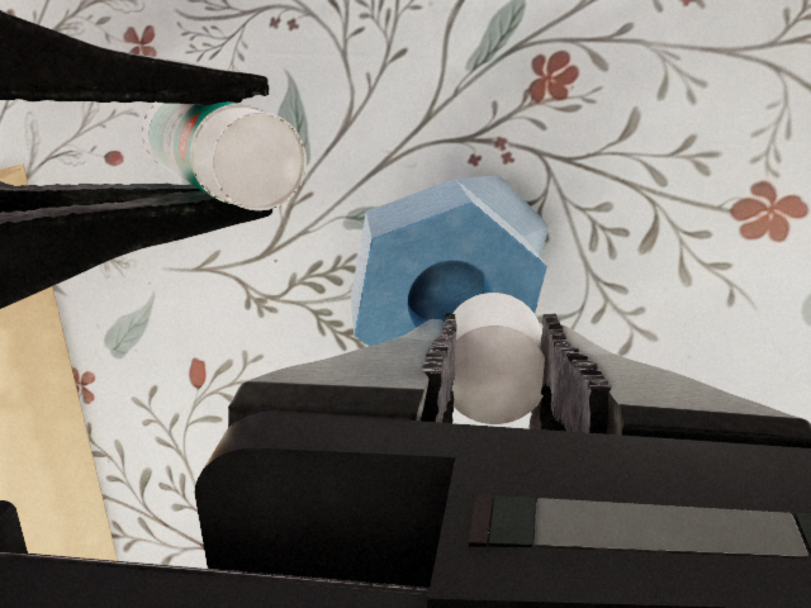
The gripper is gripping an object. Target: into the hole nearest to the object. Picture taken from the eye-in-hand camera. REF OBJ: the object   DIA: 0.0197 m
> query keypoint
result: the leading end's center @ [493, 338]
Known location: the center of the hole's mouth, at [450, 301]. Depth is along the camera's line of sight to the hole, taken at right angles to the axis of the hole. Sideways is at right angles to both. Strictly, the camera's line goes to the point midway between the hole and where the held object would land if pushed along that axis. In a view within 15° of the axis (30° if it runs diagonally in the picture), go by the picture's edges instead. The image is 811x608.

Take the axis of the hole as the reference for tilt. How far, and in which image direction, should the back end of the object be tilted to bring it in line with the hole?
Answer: 8° to the right

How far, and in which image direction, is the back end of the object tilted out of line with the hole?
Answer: 8° to the left

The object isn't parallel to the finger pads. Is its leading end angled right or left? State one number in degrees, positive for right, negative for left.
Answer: 0

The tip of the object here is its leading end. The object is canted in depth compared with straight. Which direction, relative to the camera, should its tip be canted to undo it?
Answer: Toward the camera

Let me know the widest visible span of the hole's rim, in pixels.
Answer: 87

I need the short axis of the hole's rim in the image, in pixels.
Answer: 80

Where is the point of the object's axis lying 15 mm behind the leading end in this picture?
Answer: [493, 365]

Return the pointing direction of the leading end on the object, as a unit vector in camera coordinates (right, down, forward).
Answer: [0.09, -0.30, 0.95]

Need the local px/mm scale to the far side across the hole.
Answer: 3.9

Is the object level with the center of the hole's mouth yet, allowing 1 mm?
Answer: no

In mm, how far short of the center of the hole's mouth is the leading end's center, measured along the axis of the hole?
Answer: 28.3 mm

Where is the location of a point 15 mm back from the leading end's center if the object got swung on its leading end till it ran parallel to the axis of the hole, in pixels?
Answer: [508, 369]

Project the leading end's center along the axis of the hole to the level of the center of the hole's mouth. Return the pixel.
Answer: [470, 292]
